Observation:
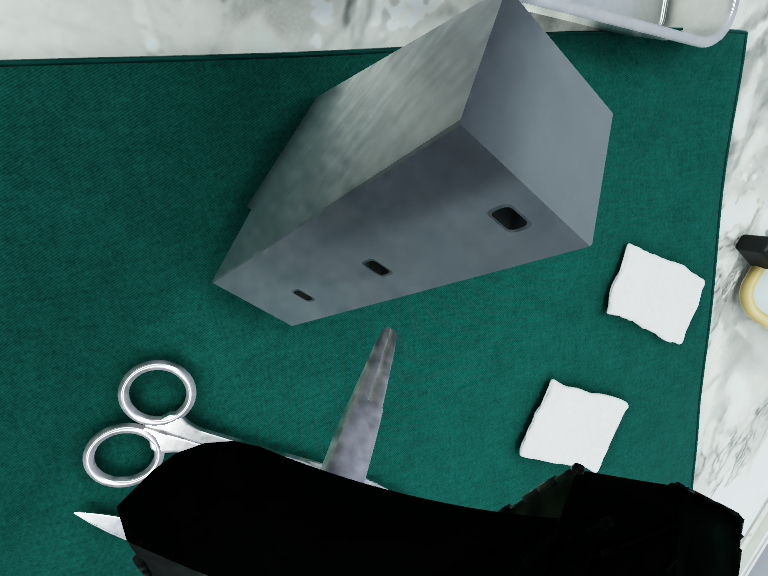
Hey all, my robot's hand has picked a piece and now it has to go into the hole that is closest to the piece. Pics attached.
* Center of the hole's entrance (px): (377, 268)
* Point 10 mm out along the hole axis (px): (363, 304)
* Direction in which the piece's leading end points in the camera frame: [0.25, -0.65, 0.71]
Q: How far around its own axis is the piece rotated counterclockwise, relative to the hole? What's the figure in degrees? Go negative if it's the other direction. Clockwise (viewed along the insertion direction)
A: +16
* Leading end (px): (390, 329)
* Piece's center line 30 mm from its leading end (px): (348, 455)
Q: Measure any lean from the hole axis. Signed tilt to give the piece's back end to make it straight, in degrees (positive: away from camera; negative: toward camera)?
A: +21°
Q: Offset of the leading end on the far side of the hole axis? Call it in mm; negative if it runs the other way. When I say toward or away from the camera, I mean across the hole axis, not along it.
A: -5.5
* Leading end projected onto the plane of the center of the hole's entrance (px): (411, 268)
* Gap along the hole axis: 15.7 mm
